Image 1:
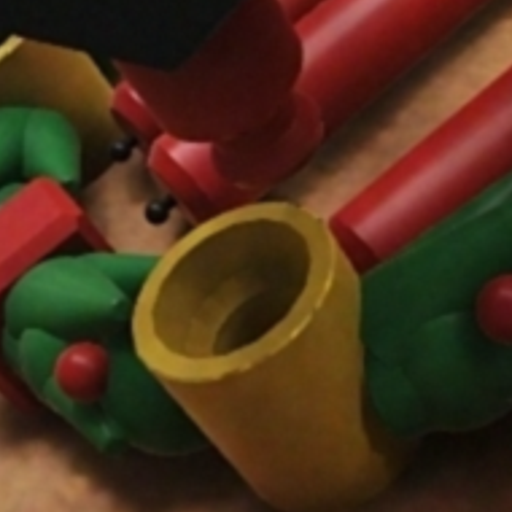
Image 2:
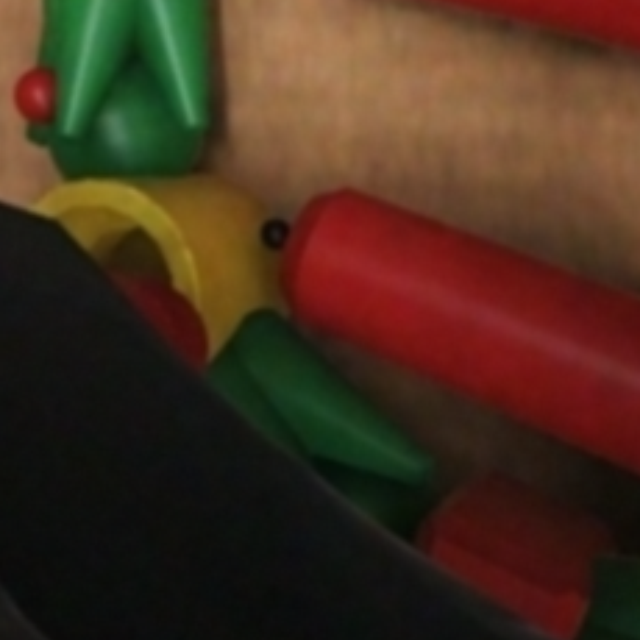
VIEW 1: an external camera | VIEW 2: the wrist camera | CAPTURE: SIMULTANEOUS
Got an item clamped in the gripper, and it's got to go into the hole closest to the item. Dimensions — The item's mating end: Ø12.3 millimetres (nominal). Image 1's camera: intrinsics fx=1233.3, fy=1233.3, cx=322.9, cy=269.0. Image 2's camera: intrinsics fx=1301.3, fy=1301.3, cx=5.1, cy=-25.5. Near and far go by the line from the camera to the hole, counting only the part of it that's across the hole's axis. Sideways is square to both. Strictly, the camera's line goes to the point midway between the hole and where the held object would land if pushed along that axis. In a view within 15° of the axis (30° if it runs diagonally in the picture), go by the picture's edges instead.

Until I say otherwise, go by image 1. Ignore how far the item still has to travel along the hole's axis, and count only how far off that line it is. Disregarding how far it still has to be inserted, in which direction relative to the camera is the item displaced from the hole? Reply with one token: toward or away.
away
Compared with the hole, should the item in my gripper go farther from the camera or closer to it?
It should go closer to the camera.
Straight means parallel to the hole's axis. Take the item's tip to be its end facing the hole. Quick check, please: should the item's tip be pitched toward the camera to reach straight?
Yes
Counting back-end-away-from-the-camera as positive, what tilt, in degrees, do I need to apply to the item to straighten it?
3.0 degrees
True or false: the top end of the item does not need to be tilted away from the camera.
False
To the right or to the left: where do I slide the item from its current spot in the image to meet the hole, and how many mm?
To the left, 11.8 mm
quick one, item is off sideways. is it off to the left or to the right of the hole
to the right
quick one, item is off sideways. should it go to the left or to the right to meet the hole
to the left
